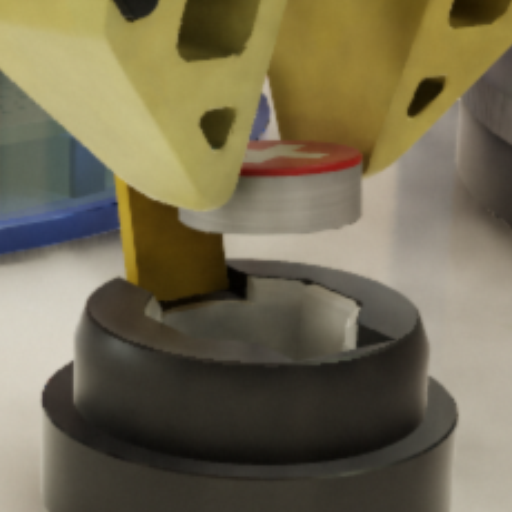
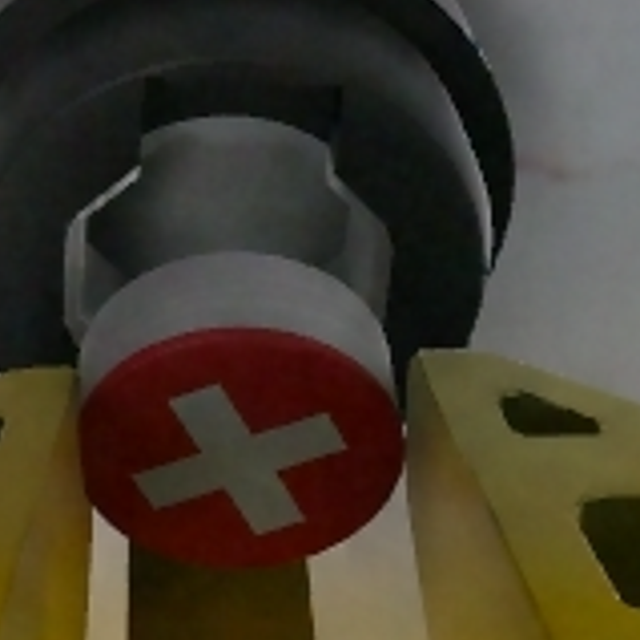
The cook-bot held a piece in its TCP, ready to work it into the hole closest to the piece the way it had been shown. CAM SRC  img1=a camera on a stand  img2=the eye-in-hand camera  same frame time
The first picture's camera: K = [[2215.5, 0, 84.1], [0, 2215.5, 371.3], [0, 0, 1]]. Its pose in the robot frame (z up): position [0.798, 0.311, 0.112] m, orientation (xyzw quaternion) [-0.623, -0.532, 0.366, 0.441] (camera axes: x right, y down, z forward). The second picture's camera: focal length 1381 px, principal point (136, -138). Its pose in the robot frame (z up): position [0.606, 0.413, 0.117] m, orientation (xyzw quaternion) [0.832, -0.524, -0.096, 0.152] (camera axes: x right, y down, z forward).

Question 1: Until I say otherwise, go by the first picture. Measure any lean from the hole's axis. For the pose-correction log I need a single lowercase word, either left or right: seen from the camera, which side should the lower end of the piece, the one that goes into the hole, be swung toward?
left
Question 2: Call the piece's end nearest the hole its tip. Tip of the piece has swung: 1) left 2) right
2
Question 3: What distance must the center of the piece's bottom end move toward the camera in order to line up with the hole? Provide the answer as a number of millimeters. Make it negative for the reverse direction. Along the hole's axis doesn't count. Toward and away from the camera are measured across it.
-0.1
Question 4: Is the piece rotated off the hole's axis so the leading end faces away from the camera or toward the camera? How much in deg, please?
5° toward
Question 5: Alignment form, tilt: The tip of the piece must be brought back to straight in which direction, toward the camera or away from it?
The tip must be brought back 5° away from the camera.
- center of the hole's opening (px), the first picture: (262, 311)
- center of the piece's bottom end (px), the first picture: (270, 219)
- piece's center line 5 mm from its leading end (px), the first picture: (269, 178)
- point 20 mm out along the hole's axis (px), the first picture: (268, 152)
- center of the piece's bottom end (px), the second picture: (233, 367)
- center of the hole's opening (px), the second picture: (227, 267)
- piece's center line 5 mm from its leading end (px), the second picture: (236, 424)
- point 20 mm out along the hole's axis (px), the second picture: (245, 459)
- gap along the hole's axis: 11.8 mm
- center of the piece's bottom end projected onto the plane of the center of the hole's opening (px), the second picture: (223, 262)
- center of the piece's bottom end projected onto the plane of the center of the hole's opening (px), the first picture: (266, 311)
